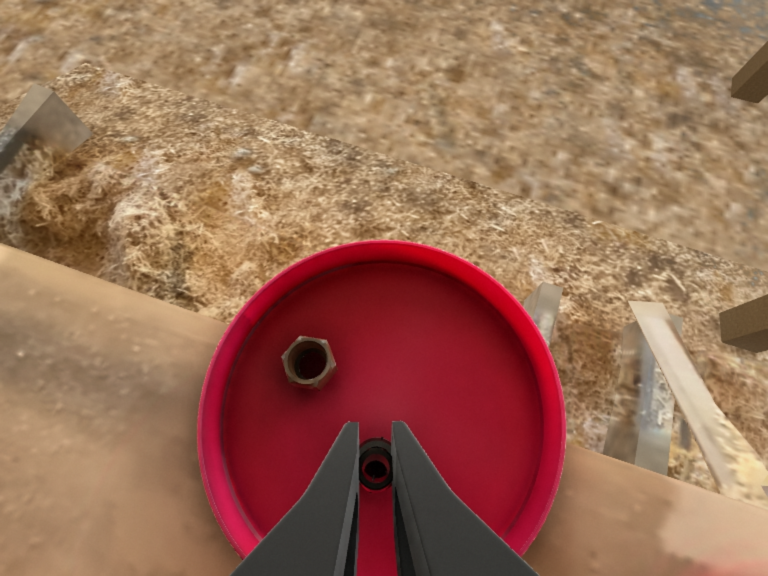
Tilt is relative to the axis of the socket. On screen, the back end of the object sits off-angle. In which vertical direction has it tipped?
Up
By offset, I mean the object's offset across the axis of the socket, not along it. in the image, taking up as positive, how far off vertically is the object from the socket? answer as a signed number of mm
-1.7 mm
